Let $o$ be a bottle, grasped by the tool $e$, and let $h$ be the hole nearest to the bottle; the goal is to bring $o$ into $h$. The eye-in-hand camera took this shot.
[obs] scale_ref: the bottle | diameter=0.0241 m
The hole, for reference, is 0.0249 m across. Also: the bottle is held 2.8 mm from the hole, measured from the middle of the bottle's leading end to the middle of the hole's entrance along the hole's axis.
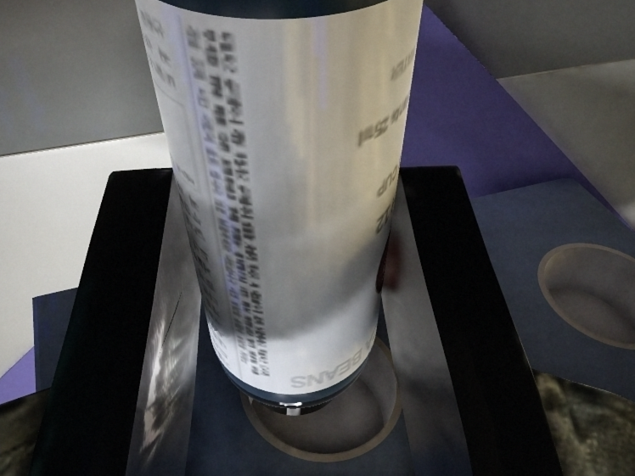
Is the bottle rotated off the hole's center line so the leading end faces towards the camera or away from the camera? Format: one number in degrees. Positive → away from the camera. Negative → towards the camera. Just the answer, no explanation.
1
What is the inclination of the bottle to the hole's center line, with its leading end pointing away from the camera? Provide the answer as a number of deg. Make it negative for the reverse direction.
1
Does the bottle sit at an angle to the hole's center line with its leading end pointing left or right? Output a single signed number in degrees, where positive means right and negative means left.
4
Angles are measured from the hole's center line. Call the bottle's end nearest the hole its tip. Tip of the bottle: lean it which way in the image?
Left
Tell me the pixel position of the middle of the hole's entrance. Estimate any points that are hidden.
(322, 380)
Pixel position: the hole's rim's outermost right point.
(396, 389)
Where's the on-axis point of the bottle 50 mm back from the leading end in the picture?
(285, 101)
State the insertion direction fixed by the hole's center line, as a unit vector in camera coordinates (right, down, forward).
[-0.06, 0.72, 0.69]
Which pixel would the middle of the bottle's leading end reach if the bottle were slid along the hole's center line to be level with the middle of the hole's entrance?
(294, 378)
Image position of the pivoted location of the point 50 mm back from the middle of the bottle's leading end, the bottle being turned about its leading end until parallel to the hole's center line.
(317, 98)
